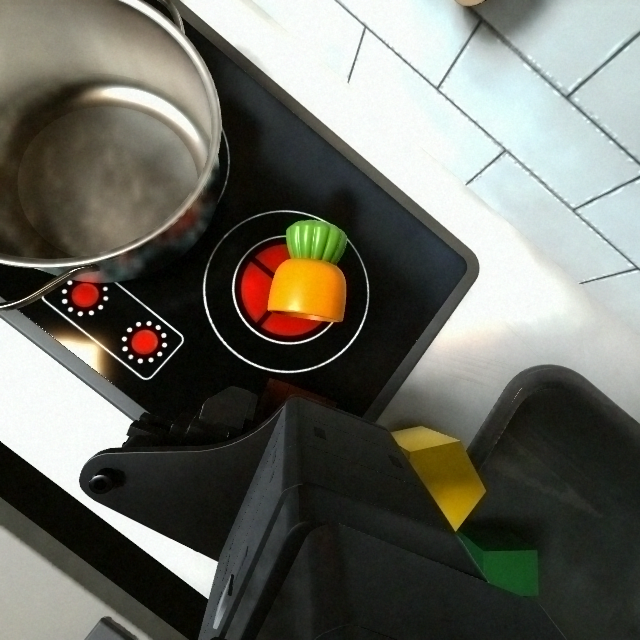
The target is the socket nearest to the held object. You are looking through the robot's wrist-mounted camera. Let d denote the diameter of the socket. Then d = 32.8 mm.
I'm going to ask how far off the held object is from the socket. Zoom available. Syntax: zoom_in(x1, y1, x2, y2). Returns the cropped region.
zoom_in(250, 250, 430, 430)
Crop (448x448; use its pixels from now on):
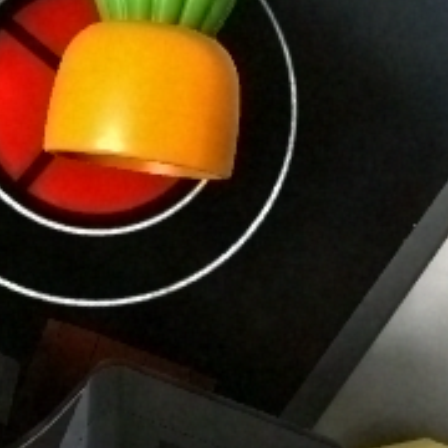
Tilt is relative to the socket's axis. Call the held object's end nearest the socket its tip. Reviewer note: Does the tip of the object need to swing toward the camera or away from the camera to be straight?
The tip needs to swing 10° toward the camera.
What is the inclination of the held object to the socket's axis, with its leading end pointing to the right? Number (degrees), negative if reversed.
13
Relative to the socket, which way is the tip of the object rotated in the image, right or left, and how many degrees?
Right, 13 degrees
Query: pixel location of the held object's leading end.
(133, 348)
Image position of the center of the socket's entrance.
(137, 165)
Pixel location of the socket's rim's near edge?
(137, 159)
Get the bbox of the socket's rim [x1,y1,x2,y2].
[54, 151, 221, 178]
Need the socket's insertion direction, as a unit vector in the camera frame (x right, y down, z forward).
[0.14, -0.99, 0.06]
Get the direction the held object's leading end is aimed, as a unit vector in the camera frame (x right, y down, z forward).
[0.35, -0.91, 0.24]
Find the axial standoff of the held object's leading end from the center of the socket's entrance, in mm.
33.4 mm
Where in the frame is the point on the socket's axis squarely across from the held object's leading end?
(112, 334)
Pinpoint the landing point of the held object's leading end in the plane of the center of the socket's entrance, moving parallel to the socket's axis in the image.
(161, 163)
